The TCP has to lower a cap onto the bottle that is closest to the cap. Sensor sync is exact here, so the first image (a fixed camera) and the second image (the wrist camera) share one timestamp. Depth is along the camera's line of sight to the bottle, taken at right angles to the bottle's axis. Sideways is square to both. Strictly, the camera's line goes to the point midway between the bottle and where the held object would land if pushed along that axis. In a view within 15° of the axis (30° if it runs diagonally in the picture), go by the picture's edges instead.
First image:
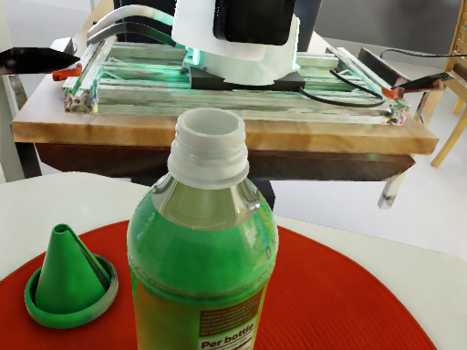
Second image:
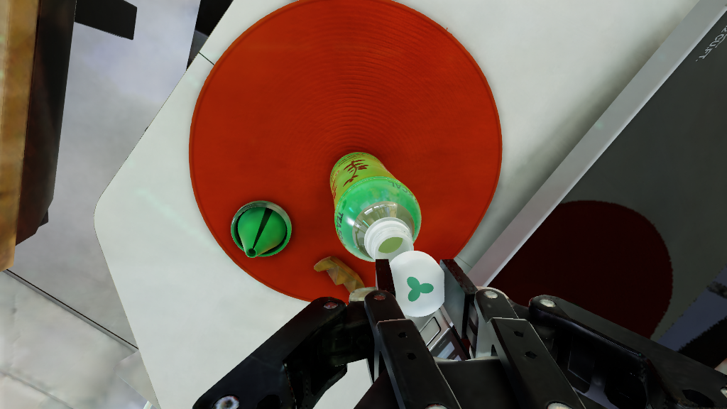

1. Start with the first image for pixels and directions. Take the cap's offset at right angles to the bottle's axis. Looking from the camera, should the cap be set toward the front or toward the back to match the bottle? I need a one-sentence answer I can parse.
It should be set toward the back.
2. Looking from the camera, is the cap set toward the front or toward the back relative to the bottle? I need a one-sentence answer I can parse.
It is set toward the front.
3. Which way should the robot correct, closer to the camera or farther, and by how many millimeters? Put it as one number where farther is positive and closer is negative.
+4.2 mm
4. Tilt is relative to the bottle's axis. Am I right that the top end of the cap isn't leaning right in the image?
No
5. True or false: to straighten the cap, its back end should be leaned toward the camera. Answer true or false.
true
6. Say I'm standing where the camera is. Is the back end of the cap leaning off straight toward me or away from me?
Away
